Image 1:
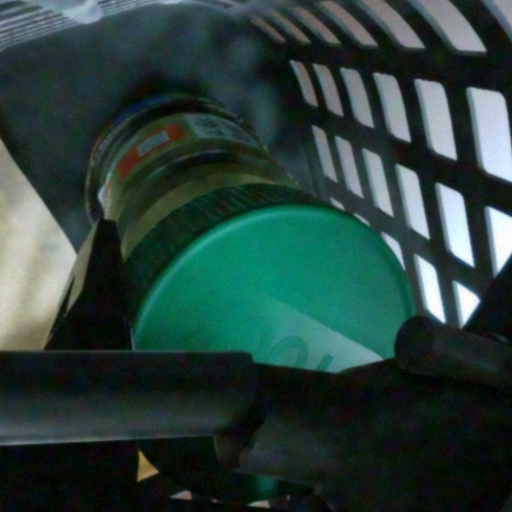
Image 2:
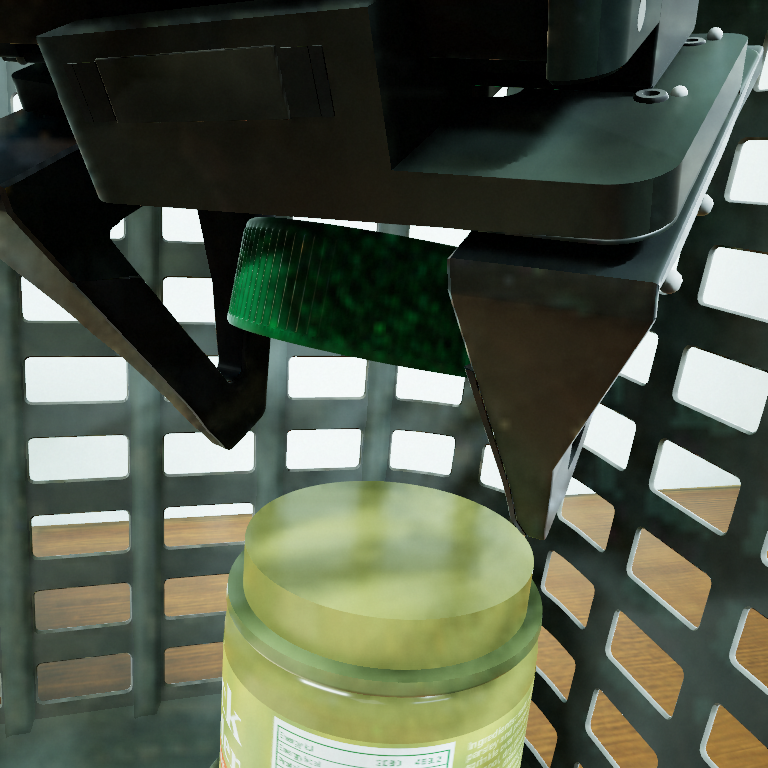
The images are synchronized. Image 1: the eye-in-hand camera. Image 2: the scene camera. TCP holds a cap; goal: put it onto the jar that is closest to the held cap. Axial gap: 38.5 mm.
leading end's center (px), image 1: (249, 324)
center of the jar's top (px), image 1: (225, 270)
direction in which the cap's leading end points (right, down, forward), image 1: [-0.35, -0.21, 0.91]
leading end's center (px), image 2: (395, 350)
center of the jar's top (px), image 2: (389, 536)
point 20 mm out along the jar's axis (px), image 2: (397, 446)
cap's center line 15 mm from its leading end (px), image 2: (409, 276)
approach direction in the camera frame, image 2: [-0.07, 0.96, 0.27]
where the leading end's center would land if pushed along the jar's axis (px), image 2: (382, 525)
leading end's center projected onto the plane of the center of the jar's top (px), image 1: (219, 256)

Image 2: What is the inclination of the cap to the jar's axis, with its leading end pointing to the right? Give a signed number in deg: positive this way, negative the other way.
-6

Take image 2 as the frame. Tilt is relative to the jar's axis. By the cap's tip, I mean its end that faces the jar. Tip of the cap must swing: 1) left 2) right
2

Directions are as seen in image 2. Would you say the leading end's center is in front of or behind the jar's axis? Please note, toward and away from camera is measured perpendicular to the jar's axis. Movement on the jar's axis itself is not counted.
behind

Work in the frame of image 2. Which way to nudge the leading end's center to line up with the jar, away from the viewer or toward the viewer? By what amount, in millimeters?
4.7 mm toward

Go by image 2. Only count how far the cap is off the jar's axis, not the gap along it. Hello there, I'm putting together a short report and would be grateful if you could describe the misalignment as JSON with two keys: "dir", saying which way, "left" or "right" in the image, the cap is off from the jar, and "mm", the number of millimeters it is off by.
{"dir": "left", "mm": 1.8}

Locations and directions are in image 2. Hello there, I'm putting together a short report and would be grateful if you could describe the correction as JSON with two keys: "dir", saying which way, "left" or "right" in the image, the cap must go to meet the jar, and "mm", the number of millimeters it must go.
{"dir": "right", "mm": 1.8}

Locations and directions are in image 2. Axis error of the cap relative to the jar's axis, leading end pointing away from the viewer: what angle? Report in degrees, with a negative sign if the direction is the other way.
-9

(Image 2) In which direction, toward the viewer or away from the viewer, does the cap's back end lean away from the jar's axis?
away
